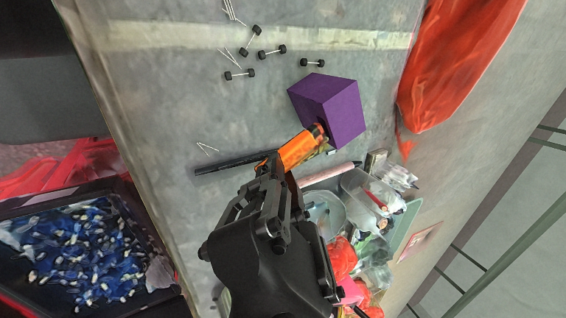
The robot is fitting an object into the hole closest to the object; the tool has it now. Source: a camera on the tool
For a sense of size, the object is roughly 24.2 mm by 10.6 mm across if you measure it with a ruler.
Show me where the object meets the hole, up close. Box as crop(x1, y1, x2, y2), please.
crop(260, 100, 360, 200)
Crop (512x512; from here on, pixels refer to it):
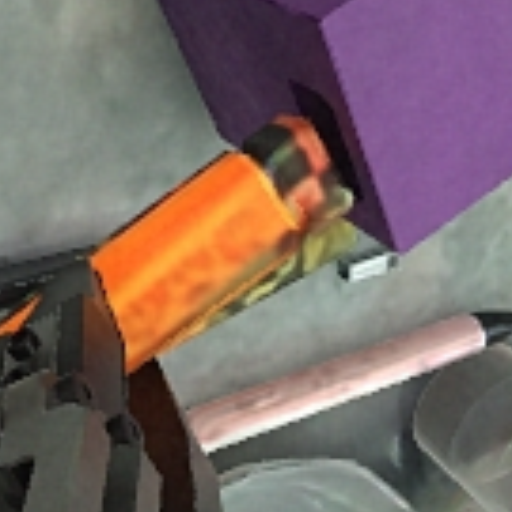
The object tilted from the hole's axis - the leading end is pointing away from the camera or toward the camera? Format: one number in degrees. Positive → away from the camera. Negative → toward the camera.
-2.4
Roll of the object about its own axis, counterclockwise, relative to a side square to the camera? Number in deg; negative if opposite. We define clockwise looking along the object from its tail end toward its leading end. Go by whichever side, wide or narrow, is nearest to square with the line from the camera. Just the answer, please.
-20.4
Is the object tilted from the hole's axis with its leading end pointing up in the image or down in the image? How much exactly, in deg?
Up, 1.3°
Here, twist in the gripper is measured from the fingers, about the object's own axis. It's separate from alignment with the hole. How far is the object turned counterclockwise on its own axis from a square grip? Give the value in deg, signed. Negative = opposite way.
8.9
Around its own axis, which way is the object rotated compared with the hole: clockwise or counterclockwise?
Counterclockwise
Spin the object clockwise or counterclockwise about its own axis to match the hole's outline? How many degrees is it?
Clockwise, 17.7°
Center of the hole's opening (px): (327, 143)
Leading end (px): (324, 156)
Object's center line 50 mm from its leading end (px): (128, 301)
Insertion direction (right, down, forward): [0.81, -0.58, 0.08]
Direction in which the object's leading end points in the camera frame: [0.80, -0.60, 0.04]
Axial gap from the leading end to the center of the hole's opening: 2.5 mm
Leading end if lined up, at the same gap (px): (318, 150)
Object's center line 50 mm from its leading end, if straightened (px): (126, 296)
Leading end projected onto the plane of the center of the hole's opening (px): (333, 149)
